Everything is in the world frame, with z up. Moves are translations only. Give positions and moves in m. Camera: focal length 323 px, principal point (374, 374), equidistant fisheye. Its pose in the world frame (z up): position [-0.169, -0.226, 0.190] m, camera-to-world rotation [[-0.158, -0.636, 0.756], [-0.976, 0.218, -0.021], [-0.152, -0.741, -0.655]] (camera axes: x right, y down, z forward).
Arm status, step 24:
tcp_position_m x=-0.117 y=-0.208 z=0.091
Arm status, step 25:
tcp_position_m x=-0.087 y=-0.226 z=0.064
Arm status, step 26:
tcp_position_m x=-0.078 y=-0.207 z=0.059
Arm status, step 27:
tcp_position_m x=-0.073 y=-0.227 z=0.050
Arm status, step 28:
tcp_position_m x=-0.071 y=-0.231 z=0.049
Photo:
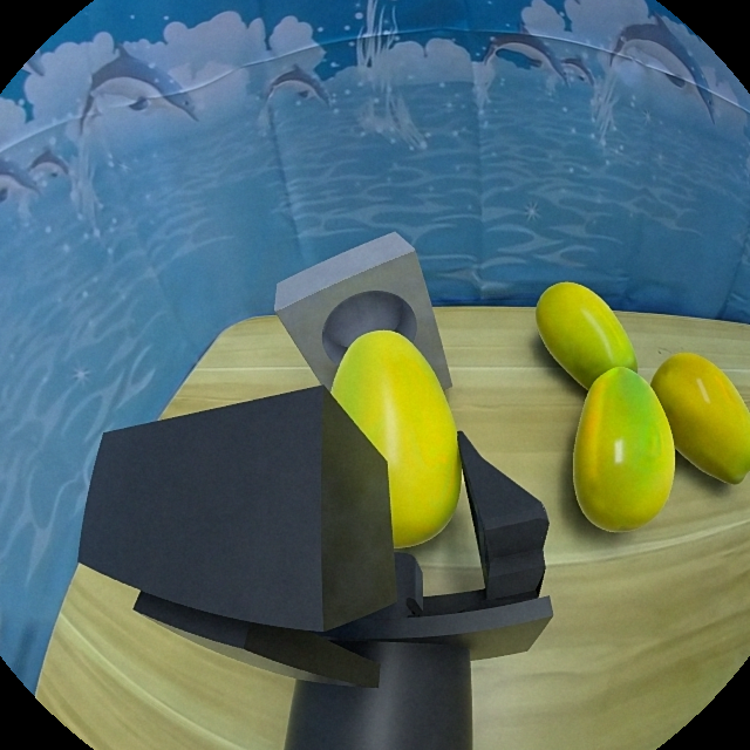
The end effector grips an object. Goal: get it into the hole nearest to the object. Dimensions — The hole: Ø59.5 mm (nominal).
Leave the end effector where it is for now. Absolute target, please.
x=-0.071 y=-0.231 z=0.049

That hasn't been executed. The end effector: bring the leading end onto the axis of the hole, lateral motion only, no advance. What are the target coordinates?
x=-0.071 y=-0.228 z=0.049

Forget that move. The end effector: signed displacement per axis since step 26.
x=0.007 y=-0.024 z=-0.010
